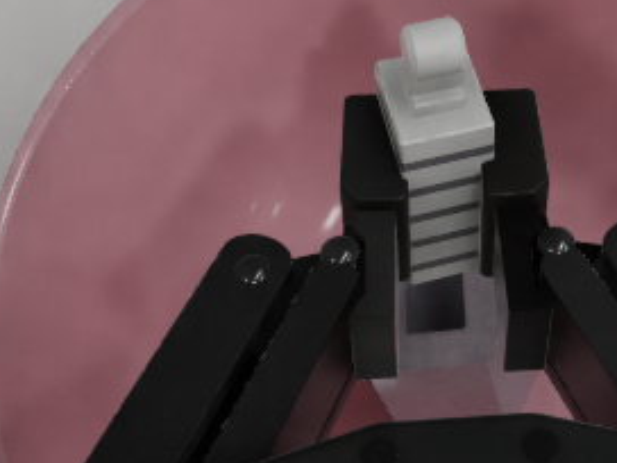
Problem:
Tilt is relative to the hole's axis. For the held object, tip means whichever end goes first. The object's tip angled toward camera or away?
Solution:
toward
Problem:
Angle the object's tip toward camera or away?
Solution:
away
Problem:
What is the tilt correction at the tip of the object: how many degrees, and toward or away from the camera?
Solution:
6.6° away from the camera
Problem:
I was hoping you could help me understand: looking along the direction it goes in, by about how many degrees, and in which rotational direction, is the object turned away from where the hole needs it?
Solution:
12.8° counterclockwise
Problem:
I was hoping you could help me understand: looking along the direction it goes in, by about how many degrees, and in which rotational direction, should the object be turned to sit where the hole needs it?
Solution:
12.8° clockwise
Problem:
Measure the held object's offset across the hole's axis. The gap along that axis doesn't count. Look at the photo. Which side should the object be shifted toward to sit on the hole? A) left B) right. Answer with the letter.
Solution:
A
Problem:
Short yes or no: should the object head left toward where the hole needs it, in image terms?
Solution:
Yes
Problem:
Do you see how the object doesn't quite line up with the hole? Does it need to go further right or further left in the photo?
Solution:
It needs to go further left.
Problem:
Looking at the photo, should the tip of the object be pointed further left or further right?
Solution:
It should be pointed further right.
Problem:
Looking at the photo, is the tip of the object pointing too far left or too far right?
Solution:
It's pointing too far left.
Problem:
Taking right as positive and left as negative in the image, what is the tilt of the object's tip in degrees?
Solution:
-9.8°
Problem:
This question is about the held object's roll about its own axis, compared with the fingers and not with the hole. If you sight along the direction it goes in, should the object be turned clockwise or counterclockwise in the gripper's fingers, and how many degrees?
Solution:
Clockwise, 12.6 degrees
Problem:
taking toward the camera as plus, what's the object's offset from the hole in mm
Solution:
+9 mm
